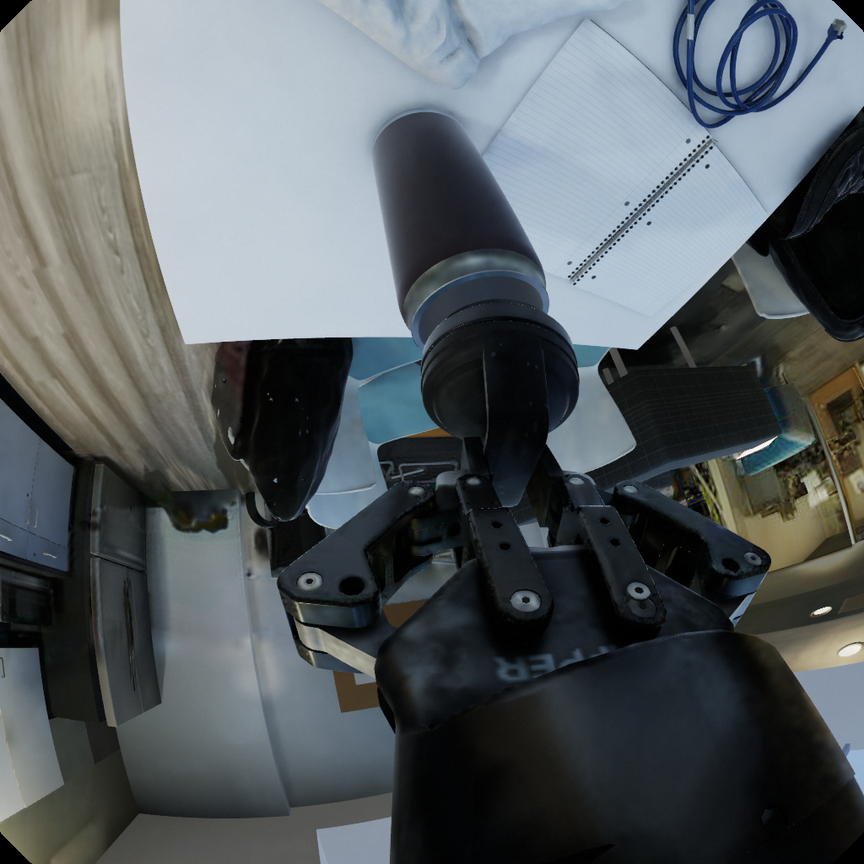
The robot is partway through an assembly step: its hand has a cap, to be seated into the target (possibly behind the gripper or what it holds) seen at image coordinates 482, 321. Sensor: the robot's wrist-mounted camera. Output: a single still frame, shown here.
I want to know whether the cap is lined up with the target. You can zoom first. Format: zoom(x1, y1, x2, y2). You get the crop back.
zoom(340, 200, 630, 490)
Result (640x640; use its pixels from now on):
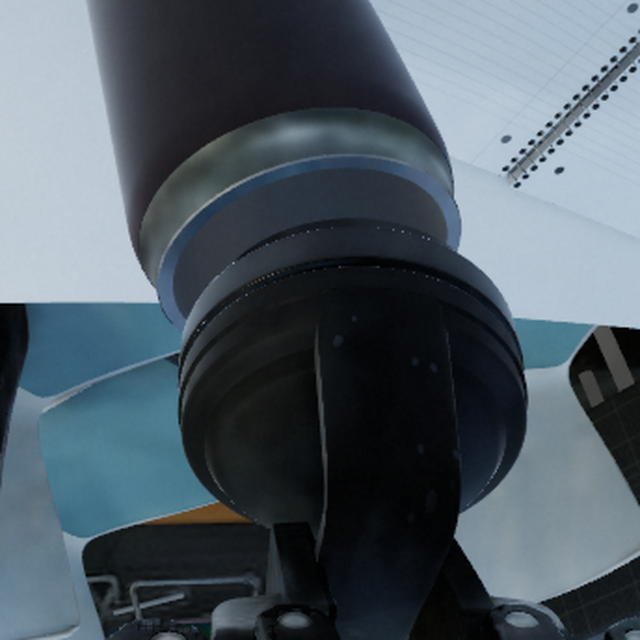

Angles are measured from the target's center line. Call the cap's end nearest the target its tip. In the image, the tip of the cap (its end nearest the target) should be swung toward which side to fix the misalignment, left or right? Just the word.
left

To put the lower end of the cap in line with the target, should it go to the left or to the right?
Left

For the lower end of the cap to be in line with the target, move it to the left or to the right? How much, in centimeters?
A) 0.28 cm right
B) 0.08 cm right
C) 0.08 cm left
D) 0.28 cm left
D

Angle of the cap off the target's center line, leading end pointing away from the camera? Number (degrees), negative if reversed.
15.8

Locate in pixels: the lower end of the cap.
(348, 337)

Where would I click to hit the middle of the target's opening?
(313, 268)

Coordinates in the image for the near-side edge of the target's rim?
(281, 177)

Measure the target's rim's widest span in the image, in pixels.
281

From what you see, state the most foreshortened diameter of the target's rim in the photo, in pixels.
168

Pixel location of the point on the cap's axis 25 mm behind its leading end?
(353, 417)

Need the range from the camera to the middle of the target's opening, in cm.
22.4 cm

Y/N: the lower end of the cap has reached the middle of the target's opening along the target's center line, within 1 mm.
No

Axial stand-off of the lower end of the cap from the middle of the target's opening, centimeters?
2.19 cm

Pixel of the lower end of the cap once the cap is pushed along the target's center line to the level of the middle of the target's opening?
(324, 266)
